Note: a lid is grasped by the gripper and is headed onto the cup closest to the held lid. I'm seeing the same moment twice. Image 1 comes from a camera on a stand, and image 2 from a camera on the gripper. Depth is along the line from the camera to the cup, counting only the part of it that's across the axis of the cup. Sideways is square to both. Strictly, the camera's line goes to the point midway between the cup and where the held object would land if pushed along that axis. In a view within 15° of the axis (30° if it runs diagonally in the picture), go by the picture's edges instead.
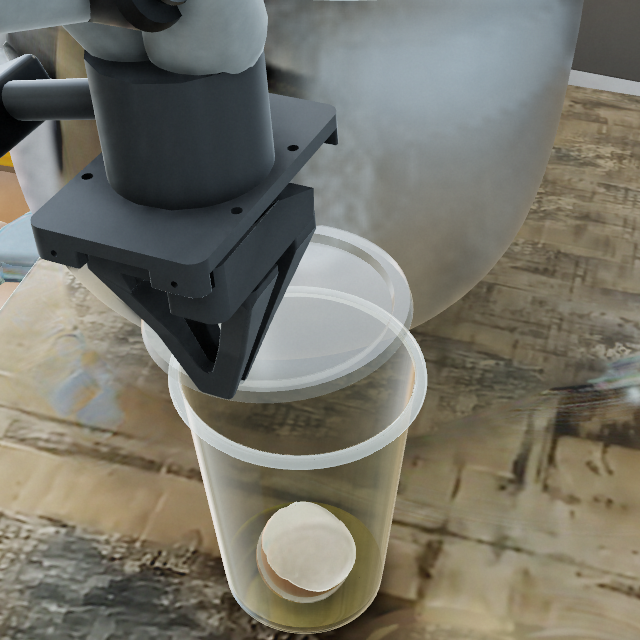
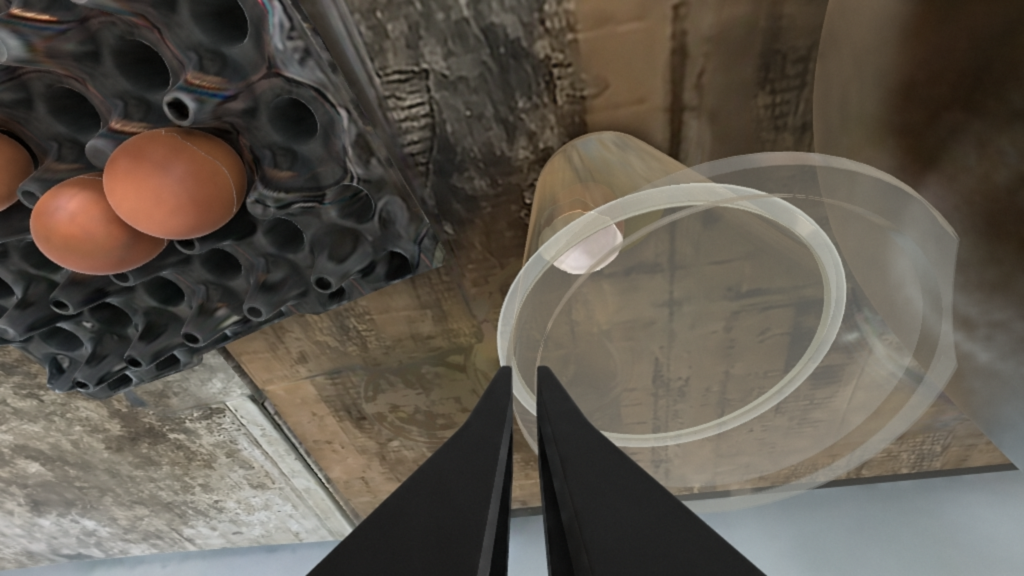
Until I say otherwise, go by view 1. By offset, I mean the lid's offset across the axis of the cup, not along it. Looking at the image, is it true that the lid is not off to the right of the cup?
Yes
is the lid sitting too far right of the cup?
no
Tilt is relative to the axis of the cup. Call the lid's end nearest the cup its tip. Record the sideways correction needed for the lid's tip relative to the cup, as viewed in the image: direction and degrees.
Left, 5°
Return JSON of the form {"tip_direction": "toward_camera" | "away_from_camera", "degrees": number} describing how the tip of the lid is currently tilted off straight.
{"tip_direction": "toward_camera", "degrees": 2}
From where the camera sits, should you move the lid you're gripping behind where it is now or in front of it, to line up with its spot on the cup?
In front
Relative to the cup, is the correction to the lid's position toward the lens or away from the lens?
Toward the lens
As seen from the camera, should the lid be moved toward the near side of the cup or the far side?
near
